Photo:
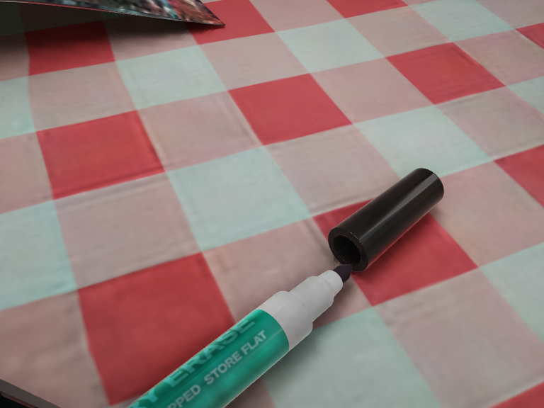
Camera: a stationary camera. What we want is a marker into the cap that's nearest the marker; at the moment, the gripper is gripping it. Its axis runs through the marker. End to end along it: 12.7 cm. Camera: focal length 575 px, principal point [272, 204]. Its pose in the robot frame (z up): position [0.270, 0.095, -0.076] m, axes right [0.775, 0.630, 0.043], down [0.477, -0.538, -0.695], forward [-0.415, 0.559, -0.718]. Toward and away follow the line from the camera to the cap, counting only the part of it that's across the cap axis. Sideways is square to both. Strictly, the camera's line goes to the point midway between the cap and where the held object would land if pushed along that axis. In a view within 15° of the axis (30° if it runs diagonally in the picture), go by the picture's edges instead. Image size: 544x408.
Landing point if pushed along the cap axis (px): [356, 261]
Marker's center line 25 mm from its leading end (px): [297, 309]
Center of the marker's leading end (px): [351, 265]
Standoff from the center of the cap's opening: 3 mm

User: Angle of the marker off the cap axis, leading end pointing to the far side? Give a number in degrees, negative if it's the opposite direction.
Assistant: 4

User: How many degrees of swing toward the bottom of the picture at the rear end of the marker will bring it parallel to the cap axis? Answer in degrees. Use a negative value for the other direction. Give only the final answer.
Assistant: 1

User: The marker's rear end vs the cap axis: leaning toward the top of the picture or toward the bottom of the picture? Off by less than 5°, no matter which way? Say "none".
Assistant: none

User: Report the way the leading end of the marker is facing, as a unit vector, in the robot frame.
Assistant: [0.10, 0.99, -0.07]

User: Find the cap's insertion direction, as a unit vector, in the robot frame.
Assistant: [0.11, 0.99, 0.00]

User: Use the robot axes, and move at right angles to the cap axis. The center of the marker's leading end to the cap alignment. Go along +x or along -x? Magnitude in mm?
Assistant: 4 mm -x
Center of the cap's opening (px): [346, 250]

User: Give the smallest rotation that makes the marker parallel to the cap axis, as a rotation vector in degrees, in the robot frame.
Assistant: [4, 0, -1]
